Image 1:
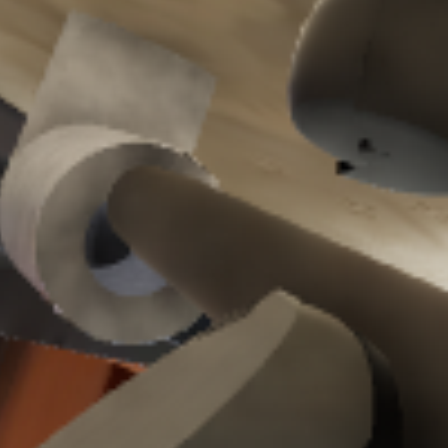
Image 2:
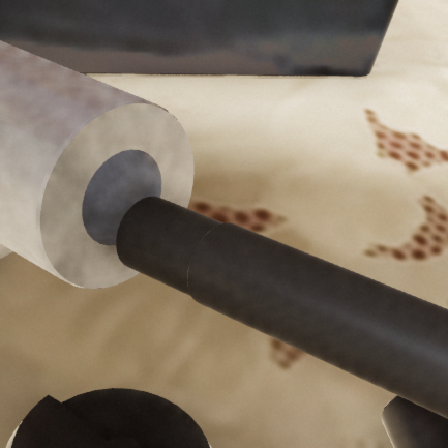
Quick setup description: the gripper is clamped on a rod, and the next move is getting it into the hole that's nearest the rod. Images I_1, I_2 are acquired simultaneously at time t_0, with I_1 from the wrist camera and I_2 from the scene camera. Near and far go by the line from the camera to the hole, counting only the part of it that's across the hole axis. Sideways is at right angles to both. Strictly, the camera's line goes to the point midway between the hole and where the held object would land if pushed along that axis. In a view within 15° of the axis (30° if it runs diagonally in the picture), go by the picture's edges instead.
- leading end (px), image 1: (146, 205)
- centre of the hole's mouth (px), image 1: (136, 243)
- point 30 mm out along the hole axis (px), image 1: (188, 275)
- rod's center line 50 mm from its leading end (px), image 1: (226, 256)
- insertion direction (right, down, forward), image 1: [-0.30, 0.03, 0.95]
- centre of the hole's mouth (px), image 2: (123, 198)
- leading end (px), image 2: (142, 231)
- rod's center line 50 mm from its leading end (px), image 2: (396, 341)
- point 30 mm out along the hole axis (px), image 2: (261, 266)
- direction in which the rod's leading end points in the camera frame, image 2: [-0.84, -0.32, 0.45]
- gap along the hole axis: 2.2 mm
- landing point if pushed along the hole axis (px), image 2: (133, 226)
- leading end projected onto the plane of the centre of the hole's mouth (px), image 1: (143, 204)

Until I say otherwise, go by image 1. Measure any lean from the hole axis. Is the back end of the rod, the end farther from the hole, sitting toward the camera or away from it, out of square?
Toward the camera

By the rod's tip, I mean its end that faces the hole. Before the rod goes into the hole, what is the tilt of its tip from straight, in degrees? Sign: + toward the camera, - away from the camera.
-2.6°

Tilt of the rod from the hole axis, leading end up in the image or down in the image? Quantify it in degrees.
up, 1.7°

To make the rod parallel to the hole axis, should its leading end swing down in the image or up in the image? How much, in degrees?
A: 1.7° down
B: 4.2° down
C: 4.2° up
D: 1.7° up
A
